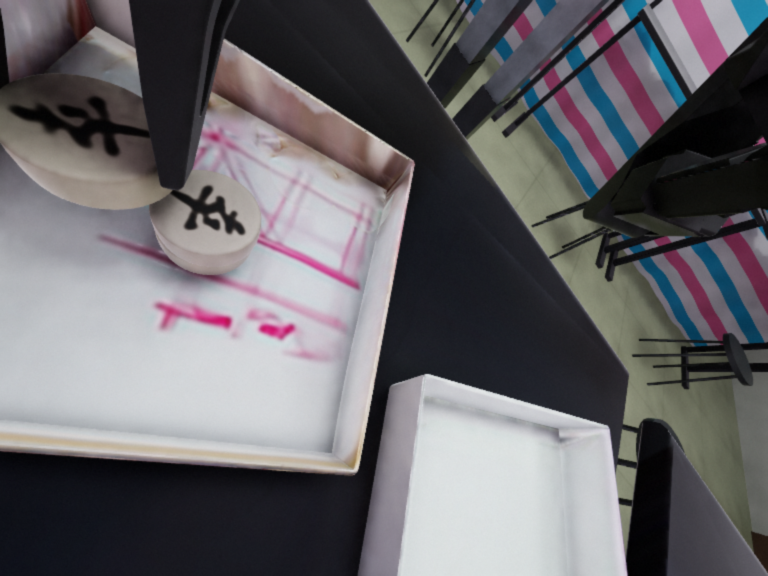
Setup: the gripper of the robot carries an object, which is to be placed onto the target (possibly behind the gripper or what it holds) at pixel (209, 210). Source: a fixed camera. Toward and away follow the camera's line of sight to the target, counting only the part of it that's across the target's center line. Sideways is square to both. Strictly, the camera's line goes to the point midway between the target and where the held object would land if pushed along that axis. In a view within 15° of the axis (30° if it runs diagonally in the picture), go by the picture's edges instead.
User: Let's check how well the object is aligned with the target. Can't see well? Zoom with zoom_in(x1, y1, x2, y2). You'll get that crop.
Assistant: zoom_in(0, 0, 440, 440)
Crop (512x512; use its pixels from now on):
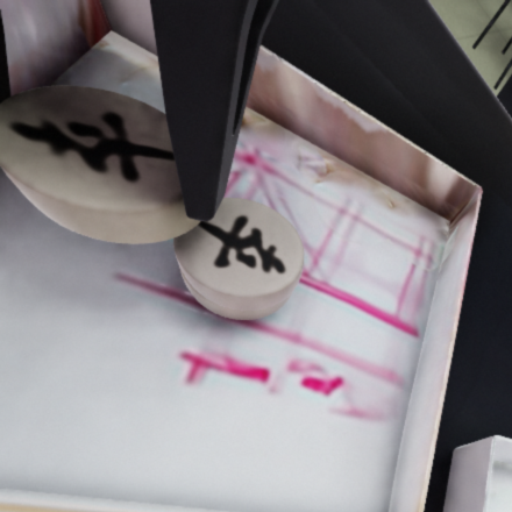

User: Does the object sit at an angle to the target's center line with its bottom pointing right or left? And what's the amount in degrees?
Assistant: Left, 2 deg

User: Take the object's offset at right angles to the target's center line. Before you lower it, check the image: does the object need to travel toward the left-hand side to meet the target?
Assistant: No

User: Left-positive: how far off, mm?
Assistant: 16.7 mm

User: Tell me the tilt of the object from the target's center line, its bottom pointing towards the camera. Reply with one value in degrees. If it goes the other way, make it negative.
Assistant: +4

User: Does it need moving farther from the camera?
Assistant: No.

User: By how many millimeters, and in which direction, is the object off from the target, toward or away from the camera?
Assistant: 11.8 mm away from the camera
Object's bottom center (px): (128, 188)
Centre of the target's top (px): (244, 244)
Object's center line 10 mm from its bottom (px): (108, 147)
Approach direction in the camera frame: [-0.49, 0.26, 0.83]
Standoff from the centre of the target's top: 4.7 mm
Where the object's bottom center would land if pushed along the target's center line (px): (136, 203)
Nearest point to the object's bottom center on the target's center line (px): (243, 234)
